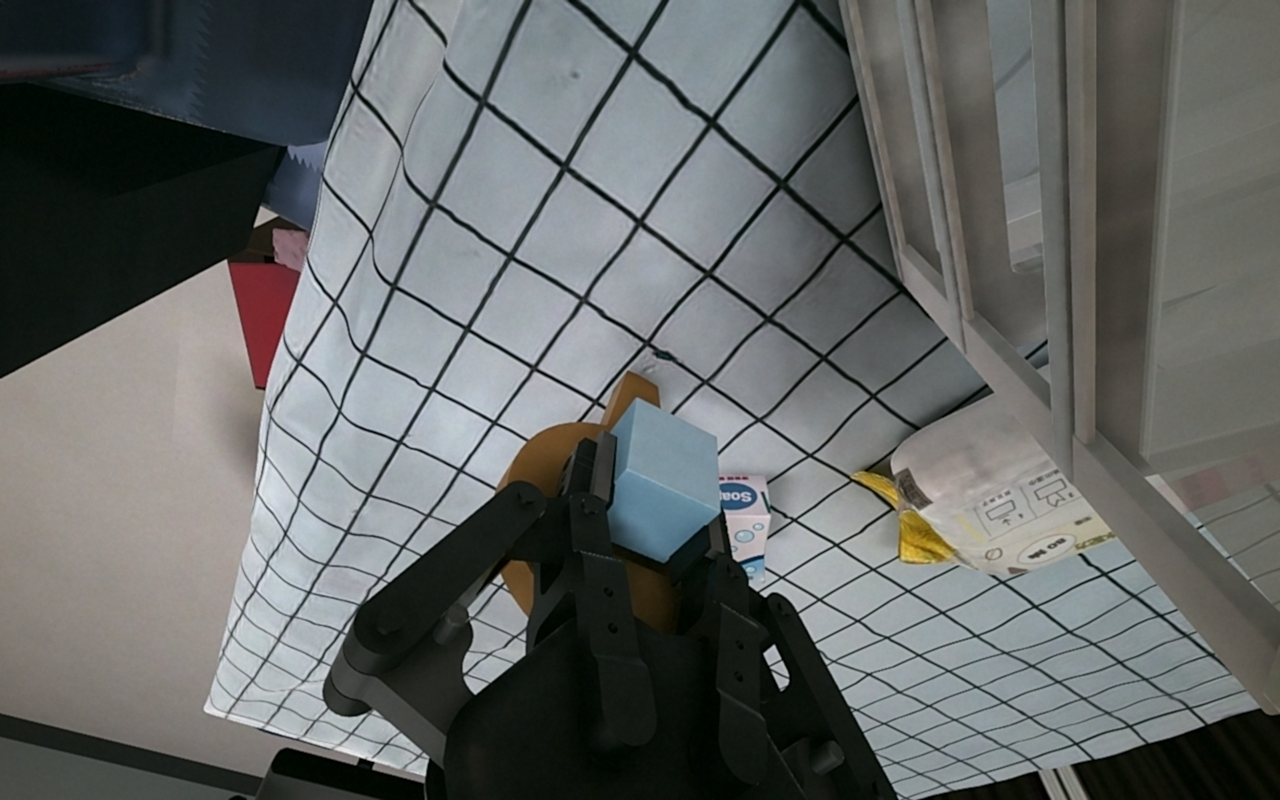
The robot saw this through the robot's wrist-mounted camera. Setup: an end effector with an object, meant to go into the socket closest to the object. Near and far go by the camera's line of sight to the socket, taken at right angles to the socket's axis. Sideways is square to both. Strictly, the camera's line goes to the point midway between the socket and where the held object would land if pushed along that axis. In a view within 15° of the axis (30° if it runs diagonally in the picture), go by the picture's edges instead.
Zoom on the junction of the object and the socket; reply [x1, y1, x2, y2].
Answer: [470, 420, 700, 650]
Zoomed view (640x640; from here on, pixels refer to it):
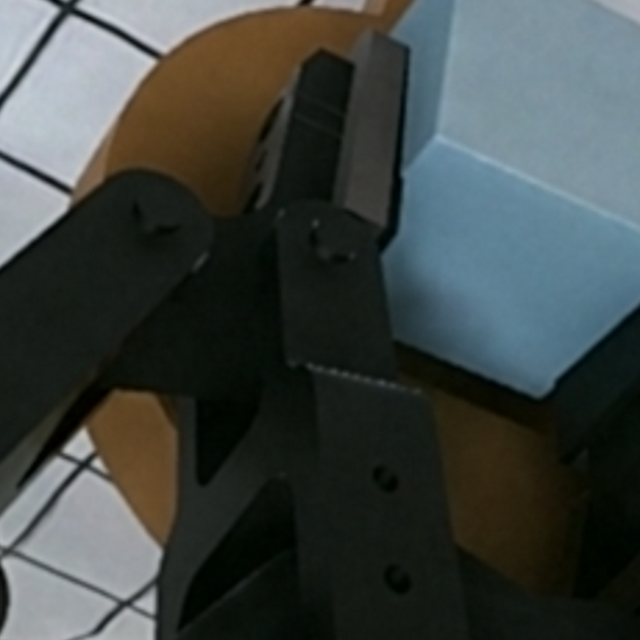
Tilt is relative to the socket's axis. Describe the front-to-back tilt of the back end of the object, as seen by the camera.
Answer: Leaning toward the camera
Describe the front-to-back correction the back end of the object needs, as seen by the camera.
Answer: Leaning away from the camera
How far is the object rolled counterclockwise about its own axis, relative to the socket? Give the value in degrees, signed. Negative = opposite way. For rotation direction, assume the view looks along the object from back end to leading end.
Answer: 0
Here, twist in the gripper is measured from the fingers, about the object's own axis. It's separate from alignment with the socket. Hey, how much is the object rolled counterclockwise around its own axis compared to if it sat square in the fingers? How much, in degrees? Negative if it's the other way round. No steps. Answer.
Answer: 1
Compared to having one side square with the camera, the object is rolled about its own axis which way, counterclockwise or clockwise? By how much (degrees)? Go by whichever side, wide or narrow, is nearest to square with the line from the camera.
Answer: counterclockwise, 27°
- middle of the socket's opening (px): (447, 276)
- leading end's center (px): (436, 241)
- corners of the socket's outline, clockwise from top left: (348, 128), (558, 229), (556, 441), (311, 334)
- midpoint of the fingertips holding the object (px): (486, 176)
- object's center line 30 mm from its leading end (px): (553, 112)
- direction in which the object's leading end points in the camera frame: [-0.50, 0.65, 0.58]
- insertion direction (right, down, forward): [-0.53, 0.67, 0.52]
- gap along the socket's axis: 3 mm
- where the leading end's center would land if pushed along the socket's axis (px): (424, 255)
